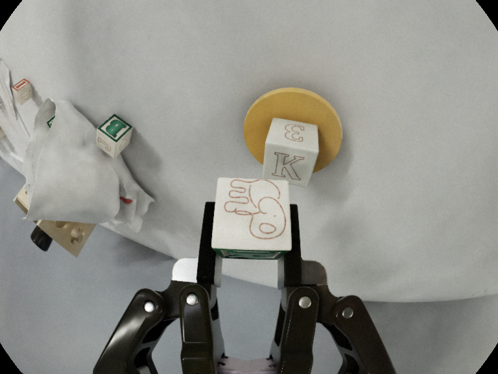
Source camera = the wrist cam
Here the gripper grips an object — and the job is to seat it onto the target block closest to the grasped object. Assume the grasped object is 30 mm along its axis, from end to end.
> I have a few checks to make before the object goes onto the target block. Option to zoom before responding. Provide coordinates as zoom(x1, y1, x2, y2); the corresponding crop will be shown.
zoom(140, 80, 350, 290)
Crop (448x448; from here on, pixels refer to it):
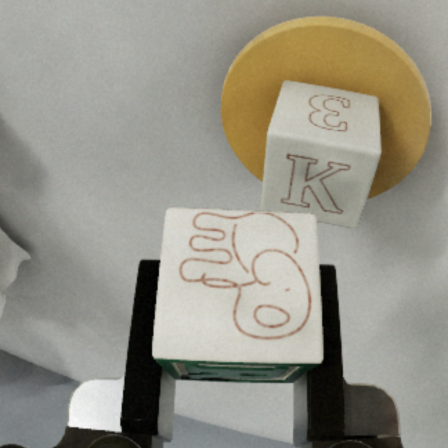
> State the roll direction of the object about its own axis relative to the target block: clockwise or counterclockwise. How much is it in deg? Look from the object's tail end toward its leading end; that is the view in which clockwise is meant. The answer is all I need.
3° clockwise
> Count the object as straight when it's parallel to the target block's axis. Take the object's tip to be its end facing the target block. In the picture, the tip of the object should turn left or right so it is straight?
right
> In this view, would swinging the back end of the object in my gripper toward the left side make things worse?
No
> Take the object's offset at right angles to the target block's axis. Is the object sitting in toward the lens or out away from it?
in
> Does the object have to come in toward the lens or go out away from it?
out
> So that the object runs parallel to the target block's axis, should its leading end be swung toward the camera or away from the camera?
away
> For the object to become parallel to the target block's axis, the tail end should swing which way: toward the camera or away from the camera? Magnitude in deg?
14° toward
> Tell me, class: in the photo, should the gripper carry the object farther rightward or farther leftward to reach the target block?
It should carry it farther rightward.
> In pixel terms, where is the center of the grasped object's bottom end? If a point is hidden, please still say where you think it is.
(238, 240)
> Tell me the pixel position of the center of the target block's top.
(316, 185)
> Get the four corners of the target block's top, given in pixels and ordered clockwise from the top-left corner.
(266, 131), (382, 153), (357, 231), (259, 212)
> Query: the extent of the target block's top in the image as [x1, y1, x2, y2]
[259, 131, 382, 231]
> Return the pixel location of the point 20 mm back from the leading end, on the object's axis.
(236, 326)
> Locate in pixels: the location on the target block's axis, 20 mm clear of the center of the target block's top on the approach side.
(307, 238)
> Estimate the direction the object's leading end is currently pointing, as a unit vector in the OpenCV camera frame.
[0.03, -0.89, 0.46]
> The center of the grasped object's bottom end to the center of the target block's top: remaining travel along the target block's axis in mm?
28.4 mm
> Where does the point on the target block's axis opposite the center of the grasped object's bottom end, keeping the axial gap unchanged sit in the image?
(303, 265)
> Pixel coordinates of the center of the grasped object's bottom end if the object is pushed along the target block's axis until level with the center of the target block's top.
(261, 163)
